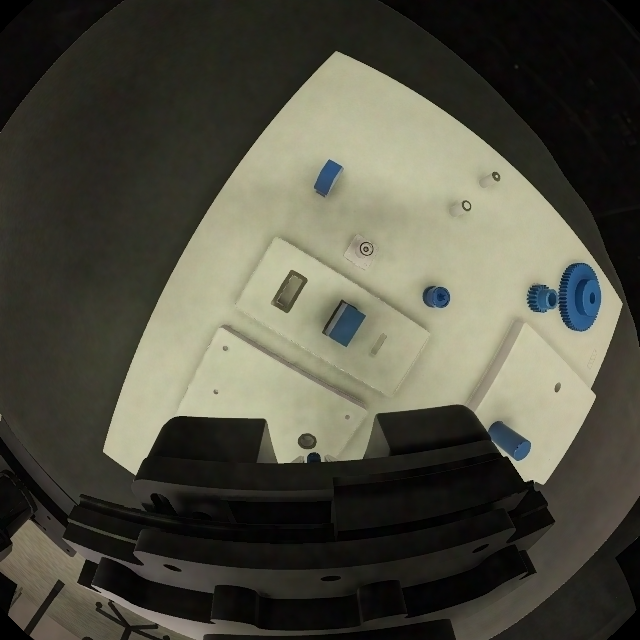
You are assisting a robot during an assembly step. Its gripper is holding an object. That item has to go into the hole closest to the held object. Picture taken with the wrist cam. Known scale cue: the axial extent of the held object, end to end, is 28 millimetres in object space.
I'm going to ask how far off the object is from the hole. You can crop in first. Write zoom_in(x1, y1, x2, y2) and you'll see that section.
zoom_in(250, 410, 350, 510)
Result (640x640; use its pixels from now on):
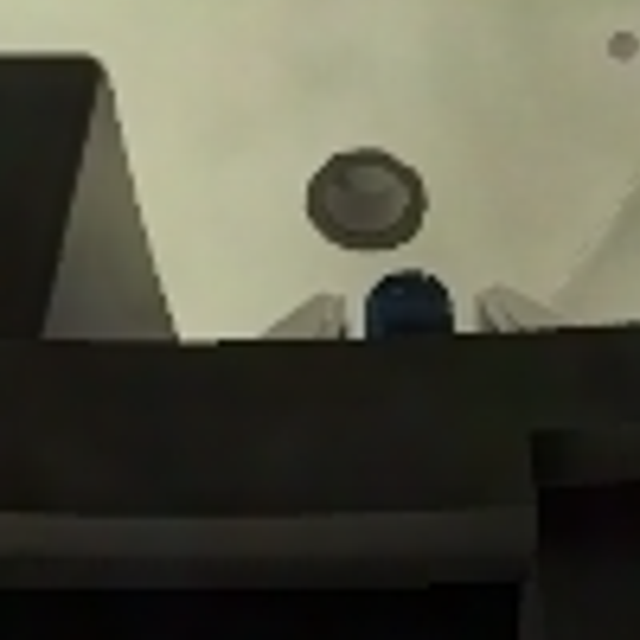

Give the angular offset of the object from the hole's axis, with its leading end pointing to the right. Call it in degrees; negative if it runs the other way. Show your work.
Leading end at [408, 305]
10 mm back along its center line: [412, 353]
If it were straight, that would be at [413, 363]
The difference has a component of 0.4 px to the left
At about 11.18 px/mm, that's 0.4 / 11.18 = 0.0 mm
Its back end leans asin(0.0 / 10) = 0° that way
=> 0

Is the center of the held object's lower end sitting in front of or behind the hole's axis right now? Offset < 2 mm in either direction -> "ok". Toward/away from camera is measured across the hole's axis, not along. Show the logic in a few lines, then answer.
Leading end at [408, 305], hole at [366, 202]
Gap along the axis ≈ 22.0 mm
Pushed straight in, it lands at [399, 196]
Its miss has a component of 4.3 px toward the viewer
Scale that way ≈ 8.11 px/mm
Offset = 4.3 / 8.11 = 0.5 mm
=> ok

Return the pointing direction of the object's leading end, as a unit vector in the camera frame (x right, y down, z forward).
[-0.05, 0.00, 1.00]

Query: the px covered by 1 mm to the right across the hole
9.5
